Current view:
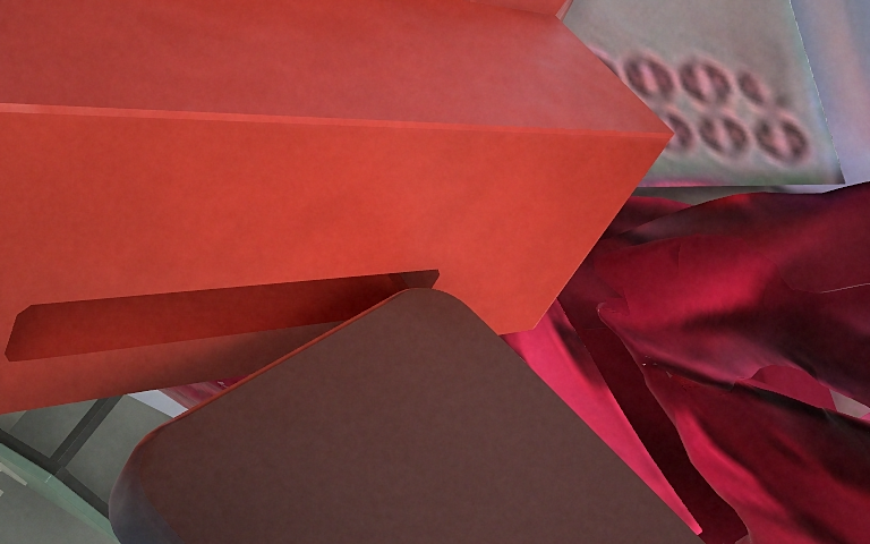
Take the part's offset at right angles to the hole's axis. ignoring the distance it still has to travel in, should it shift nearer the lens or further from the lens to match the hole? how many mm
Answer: further from the lens, 2.9 mm

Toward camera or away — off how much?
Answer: 2.9 mm toward the camera.

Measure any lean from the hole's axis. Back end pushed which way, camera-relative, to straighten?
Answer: Toward the camera.

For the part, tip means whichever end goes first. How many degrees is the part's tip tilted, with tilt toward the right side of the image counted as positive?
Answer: -11.4°

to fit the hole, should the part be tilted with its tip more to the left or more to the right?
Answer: right

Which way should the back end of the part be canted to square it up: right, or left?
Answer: It should be canted left.
